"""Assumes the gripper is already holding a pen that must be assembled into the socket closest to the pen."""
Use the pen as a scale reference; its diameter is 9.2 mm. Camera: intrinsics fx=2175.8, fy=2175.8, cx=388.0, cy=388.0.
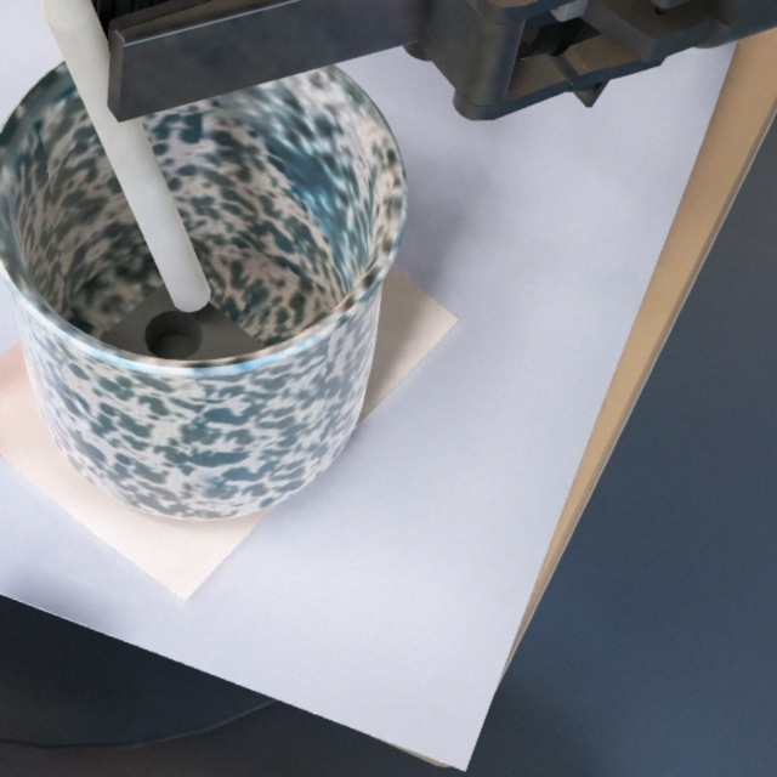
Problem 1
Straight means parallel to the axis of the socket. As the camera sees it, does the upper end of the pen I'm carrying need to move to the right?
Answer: Yes
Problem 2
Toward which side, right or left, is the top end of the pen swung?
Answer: left
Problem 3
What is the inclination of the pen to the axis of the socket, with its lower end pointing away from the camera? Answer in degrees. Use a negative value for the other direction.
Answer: 1
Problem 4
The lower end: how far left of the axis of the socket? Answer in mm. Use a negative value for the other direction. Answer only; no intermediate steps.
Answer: -4.9
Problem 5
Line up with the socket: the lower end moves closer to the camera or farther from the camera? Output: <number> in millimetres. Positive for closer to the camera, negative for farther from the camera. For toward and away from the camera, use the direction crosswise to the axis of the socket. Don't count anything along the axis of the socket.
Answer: 6.6
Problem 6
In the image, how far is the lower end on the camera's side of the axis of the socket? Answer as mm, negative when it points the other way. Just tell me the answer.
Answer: -6.6
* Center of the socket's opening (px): (173, 335)
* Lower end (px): (193, 299)
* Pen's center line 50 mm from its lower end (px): (143, 185)
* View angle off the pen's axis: 32°
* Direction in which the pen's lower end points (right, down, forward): [0.13, 0.45, 0.89]
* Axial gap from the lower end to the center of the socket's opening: 5.1 mm
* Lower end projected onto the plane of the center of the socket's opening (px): (193, 310)
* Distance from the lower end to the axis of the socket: 8.2 mm
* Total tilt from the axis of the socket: 11°
